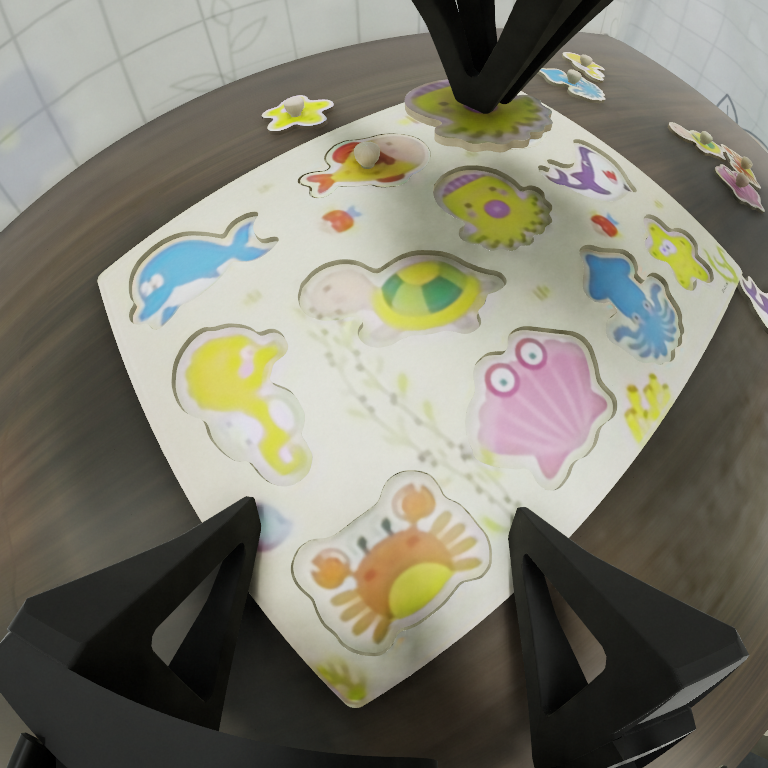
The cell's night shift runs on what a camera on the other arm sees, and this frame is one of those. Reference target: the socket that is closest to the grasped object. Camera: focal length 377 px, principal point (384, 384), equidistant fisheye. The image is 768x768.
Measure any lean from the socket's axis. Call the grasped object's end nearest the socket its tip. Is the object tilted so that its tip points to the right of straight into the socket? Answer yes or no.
yes
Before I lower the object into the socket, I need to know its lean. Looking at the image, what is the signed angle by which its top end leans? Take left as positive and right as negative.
4°
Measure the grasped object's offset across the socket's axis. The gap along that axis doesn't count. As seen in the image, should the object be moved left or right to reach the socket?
Right
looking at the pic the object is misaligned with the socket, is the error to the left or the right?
to the left
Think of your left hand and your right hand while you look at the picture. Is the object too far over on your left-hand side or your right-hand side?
It's too far over on the left-hand side.
